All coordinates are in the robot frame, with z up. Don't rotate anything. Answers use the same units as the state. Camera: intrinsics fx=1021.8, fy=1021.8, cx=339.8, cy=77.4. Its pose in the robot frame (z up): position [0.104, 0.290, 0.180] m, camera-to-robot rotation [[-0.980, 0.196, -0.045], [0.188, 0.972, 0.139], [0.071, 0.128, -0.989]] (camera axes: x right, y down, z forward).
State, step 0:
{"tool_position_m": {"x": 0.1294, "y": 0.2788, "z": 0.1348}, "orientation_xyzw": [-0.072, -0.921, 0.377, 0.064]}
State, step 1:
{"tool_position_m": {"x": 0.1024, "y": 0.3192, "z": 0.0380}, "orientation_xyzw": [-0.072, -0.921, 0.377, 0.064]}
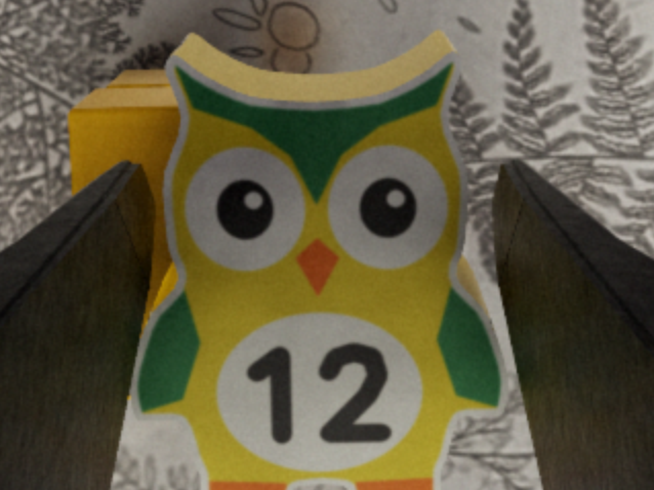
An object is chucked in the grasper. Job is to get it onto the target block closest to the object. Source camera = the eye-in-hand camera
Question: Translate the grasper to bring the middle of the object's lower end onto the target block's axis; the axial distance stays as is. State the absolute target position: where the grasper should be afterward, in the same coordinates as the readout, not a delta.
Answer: {"x": 0.1294, "y": 0.3174, "z": 0.0380}
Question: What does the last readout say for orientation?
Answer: [-0.072, -0.921, 0.377, 0.064]
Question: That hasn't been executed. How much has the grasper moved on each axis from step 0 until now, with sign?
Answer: {"x": -0.0270, "y": 0.0404, "z": -0.0968}
